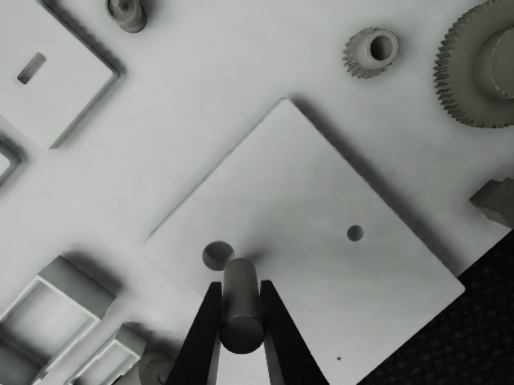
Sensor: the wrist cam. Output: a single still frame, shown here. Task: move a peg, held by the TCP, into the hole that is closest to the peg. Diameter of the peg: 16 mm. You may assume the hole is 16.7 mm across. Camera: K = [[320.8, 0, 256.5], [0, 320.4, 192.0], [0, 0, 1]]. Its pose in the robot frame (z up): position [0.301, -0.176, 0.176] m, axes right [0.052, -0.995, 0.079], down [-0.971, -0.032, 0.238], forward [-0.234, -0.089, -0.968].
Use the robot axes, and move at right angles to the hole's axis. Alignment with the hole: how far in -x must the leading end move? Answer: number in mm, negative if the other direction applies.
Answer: -4.5

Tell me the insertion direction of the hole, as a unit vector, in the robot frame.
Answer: [0.00, 0.00, -1.00]

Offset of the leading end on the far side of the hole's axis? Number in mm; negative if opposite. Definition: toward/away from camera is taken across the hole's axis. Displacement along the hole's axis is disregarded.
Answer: 4.7

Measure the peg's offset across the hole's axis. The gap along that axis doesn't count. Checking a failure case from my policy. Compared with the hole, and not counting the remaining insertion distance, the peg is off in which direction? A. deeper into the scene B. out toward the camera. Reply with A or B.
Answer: A

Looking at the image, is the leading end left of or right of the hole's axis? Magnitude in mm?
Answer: 10.9 mm right

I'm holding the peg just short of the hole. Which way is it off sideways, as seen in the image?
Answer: Right.

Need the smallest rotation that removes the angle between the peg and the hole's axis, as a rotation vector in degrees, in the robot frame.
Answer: [1, -2, 0]

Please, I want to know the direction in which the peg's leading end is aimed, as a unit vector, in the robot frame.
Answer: [-0.03, -0.01, -1.00]

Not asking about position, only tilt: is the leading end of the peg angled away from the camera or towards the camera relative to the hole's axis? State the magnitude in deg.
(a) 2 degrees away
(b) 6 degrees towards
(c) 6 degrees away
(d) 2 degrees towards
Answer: a

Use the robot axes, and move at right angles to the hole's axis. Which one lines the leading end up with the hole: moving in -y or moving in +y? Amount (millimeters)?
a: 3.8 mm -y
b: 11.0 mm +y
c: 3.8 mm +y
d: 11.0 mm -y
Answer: b

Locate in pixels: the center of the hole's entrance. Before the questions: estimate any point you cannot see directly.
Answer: (218, 256)

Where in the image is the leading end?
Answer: (239, 272)

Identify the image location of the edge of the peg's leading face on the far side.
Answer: (239, 287)

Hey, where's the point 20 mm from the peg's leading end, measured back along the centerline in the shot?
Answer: (240, 292)

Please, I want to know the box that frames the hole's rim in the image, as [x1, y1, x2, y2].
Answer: [202, 241, 234, 270]

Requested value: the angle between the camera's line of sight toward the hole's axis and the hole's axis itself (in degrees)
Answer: 25

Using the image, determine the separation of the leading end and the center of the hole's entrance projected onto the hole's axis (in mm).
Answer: 8.7

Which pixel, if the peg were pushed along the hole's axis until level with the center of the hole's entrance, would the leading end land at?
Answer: (239, 264)

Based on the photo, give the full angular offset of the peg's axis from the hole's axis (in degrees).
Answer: 2
